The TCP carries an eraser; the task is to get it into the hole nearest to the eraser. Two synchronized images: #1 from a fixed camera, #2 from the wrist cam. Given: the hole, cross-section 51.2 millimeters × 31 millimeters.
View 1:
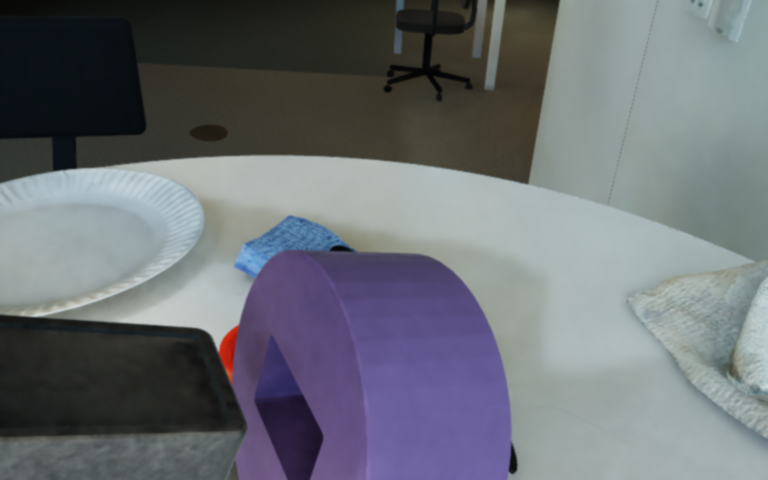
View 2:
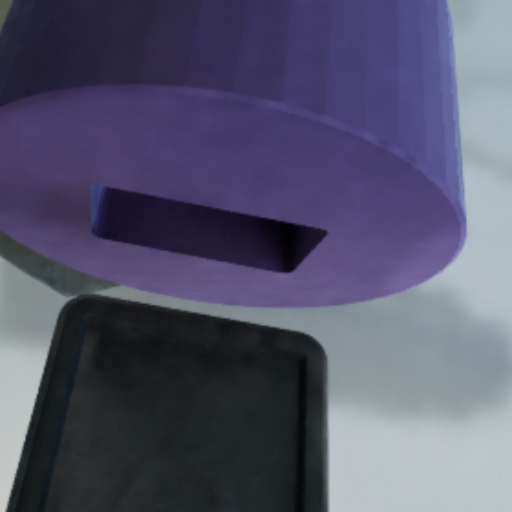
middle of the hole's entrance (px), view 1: [284, 415]
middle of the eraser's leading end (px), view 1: [215, 412]
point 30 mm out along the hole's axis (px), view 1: [195, 426]
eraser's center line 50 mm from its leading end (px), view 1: [39, 413]
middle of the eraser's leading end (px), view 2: [187, 336]
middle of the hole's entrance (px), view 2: [200, 233]
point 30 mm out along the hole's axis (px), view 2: [180, 367]
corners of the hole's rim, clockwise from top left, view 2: [90, 183], [330, 230], [289, 274], [91, 236]
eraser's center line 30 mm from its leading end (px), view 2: [165, 502]
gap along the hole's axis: 24.7 mm
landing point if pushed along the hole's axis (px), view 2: [204, 225]
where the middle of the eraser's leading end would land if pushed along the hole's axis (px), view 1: [288, 404]
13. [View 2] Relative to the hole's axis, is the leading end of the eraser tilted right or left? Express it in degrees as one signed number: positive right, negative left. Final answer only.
-1
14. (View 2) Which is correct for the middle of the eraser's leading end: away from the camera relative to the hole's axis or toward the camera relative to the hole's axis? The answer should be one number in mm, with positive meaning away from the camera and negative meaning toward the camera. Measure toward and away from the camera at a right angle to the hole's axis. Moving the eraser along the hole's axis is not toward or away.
-5.1
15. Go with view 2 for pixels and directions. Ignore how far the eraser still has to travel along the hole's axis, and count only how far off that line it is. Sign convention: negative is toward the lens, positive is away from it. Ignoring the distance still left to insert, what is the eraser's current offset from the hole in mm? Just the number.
-5.1
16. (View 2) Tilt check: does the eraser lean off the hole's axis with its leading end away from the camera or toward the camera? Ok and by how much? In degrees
away, 7 degrees
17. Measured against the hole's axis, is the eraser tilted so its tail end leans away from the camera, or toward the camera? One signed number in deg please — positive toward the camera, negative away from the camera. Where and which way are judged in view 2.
7
